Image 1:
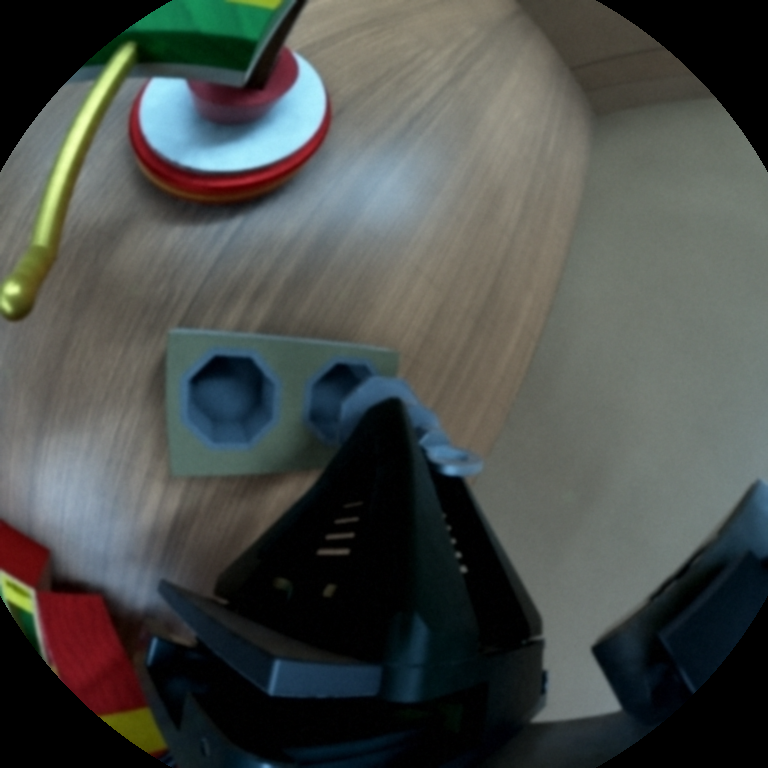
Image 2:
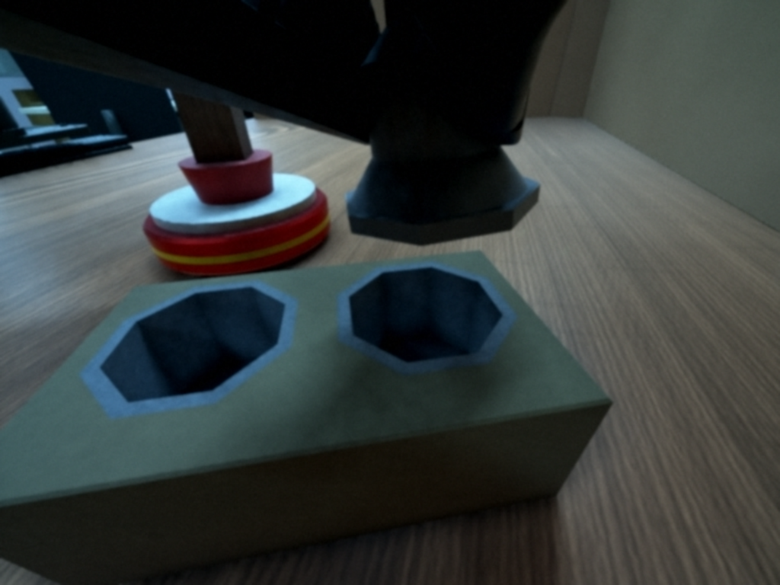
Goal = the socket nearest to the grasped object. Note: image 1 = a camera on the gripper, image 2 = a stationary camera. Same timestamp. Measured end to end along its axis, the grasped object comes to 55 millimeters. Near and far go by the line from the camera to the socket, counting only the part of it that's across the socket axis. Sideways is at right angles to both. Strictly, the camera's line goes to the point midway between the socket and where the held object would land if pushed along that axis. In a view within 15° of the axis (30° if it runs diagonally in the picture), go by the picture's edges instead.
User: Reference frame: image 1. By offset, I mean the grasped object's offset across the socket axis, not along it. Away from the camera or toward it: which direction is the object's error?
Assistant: Away from the camera.

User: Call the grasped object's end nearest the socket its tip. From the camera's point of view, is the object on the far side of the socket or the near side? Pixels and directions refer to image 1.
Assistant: The far side

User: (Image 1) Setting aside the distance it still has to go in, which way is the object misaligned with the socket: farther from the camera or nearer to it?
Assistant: Farther

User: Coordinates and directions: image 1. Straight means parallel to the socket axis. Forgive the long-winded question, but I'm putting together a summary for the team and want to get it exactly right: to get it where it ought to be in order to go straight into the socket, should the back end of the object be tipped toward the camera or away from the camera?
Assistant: Away

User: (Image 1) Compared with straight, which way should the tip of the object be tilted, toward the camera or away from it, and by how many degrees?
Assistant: Toward the camera, 5°
